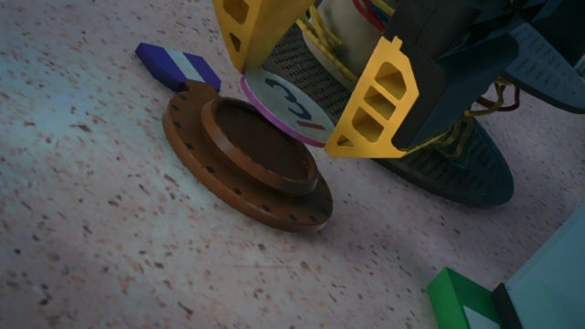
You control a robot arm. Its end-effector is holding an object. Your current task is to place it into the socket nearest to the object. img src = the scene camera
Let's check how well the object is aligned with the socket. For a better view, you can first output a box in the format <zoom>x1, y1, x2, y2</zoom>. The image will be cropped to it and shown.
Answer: <zoom>160, 20, 390, 250</zoom>
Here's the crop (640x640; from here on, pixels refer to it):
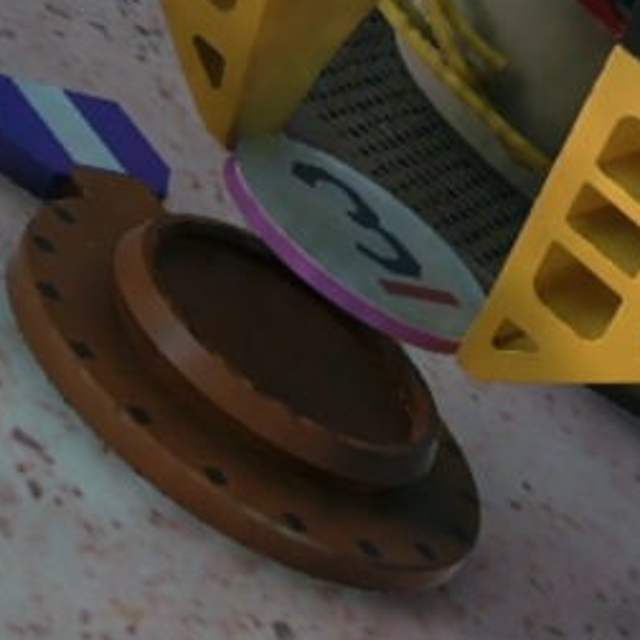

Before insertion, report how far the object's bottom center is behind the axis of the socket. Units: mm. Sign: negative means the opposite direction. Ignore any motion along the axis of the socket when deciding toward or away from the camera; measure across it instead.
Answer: +2.3

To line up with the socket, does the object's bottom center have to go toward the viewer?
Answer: yes

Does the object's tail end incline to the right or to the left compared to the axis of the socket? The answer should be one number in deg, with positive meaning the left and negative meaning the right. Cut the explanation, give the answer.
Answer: 0

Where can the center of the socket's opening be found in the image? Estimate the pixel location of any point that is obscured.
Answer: (293, 331)

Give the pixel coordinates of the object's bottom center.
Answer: (351, 253)

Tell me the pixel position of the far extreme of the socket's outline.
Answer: (328, 284)

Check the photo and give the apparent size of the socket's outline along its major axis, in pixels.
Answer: 325

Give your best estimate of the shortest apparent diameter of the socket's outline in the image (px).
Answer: 122

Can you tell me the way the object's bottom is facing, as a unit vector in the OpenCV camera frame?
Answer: [-0.57, 0.73, 0.36]

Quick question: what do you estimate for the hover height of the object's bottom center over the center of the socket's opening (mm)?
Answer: 12.5

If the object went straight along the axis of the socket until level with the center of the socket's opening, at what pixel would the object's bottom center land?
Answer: (296, 325)
